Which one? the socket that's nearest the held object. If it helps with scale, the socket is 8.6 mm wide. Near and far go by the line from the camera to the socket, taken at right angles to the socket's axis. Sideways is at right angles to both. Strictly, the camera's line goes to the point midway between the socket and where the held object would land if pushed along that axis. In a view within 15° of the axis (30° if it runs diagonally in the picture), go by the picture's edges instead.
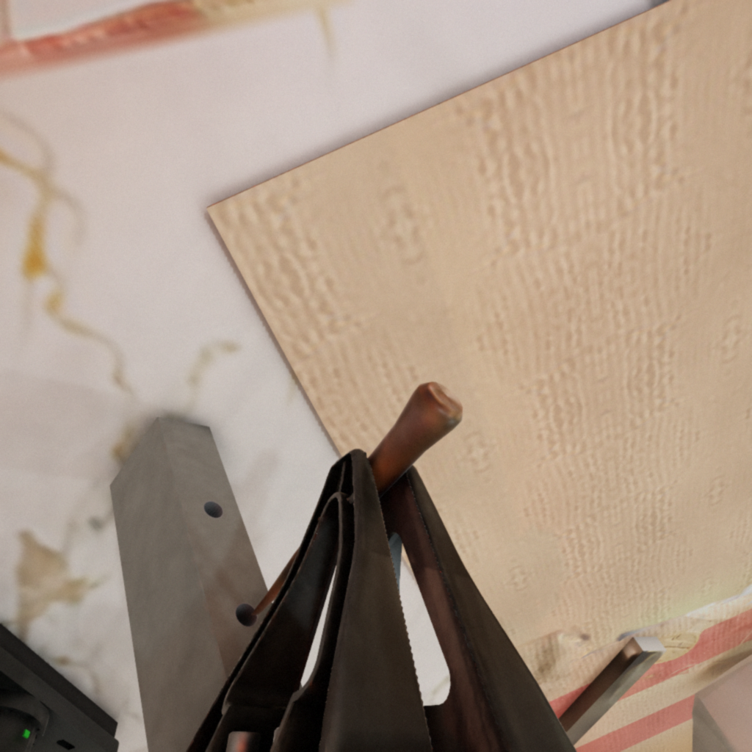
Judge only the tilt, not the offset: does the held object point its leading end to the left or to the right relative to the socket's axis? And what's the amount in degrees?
1° right

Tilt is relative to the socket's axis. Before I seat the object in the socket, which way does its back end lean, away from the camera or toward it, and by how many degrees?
Toward the camera, by 9 degrees.

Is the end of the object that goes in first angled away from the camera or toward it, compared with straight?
away
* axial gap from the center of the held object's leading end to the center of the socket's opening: 3.3 mm
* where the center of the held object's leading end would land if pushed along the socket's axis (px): (250, 619)
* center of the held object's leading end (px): (255, 614)

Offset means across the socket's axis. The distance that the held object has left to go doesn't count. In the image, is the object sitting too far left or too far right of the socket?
Right

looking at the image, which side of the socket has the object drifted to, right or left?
right
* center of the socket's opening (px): (246, 614)

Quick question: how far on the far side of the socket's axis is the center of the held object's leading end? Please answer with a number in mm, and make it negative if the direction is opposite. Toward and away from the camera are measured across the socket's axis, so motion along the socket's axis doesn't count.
-0.2
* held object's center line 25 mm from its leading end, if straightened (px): (295, 570)
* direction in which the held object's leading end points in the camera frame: [-0.56, 0.72, 0.41]
